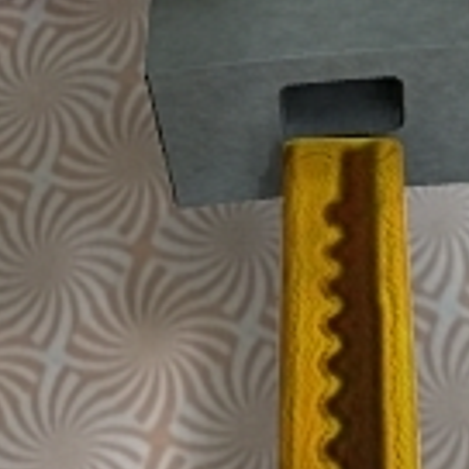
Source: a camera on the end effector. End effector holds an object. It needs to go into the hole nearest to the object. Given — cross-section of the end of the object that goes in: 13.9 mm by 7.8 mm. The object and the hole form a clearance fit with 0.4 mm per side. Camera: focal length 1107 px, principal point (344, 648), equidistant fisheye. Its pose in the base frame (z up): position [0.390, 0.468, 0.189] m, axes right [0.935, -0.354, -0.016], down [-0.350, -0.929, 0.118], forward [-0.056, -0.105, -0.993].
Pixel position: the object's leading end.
(342, 156)

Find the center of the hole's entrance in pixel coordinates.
(342, 108)

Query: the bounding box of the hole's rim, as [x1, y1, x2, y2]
[276, 75, 405, 140]

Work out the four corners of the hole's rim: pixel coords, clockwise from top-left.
(276, 86), (404, 75), (405, 130), (283, 140)

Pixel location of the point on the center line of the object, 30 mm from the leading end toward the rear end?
(345, 358)

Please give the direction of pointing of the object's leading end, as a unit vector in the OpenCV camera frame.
[-0.01, -0.94, 0.34]

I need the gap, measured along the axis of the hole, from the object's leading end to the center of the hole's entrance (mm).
2.7 mm

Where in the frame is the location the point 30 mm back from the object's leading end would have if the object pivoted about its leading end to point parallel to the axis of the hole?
(363, 347)

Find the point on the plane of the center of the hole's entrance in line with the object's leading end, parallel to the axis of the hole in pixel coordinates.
(340, 141)

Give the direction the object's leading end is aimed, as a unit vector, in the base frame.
[0.30, 0.84, -0.45]

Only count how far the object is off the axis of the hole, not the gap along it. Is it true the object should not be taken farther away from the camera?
Yes

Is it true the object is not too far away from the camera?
No

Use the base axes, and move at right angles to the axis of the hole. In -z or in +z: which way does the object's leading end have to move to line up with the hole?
+z

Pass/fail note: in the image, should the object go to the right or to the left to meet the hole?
To the right

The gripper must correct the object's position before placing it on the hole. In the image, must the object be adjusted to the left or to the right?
To the right

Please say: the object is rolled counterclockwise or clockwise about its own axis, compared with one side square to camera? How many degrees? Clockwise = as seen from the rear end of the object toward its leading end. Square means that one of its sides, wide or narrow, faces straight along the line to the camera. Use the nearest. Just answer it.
clockwise, 0.2°

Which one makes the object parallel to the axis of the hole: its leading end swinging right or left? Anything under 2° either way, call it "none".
left

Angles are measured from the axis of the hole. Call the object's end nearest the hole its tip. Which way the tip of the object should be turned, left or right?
It should be turned to the left.

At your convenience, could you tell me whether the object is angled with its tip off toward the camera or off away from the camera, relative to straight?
Toward

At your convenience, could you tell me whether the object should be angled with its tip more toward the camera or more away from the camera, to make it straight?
Away

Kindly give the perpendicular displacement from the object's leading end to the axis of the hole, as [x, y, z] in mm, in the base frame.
[1.2, 2.4, 4.7]

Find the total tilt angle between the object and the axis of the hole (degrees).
4.8°
